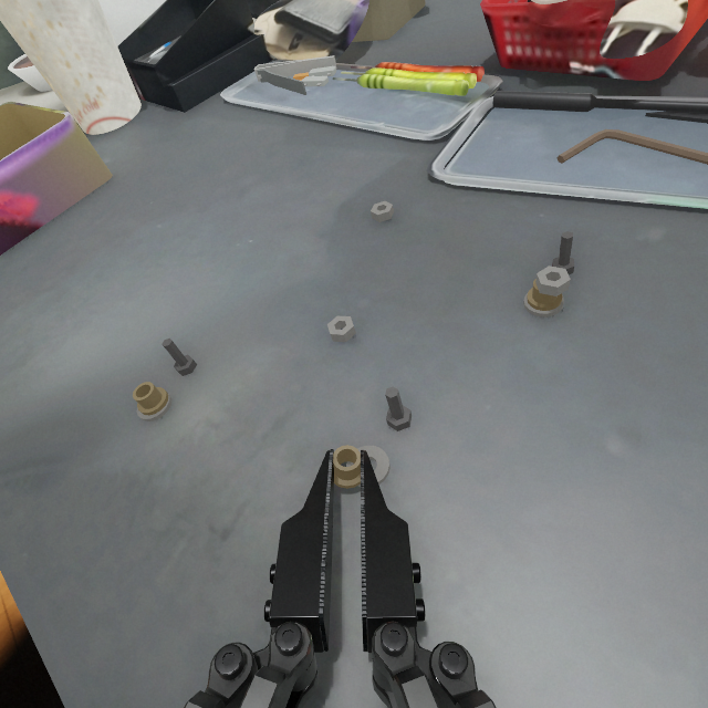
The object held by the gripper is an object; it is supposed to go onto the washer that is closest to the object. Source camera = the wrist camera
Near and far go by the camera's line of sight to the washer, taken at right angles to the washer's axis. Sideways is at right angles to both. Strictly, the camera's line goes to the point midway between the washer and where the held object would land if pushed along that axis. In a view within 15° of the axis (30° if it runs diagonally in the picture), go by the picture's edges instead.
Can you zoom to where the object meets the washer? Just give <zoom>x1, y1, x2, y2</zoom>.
<zoom>280, 410, 410, 540</zoom>
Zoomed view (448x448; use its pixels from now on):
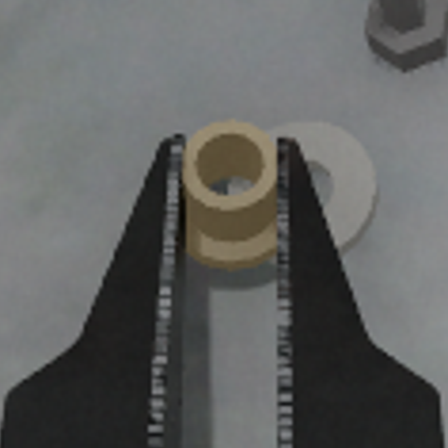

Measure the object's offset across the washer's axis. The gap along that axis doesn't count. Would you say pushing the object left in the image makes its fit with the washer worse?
Yes

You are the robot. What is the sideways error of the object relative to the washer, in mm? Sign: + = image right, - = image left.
-7 mm

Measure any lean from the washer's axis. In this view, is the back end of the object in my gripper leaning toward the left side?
No

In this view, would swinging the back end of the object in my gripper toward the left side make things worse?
No

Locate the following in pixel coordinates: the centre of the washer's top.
(300, 189)

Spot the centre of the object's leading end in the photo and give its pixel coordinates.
(233, 207)

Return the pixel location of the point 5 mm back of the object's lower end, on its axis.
(231, 183)

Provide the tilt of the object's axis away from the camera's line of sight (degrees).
28 degrees

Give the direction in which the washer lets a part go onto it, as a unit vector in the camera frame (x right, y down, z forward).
[0.22, 0.63, 0.75]

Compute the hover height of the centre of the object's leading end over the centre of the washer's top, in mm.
2 mm

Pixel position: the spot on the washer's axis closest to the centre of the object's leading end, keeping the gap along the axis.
(297, 180)

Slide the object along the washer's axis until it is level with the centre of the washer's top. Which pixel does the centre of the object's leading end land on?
(237, 215)
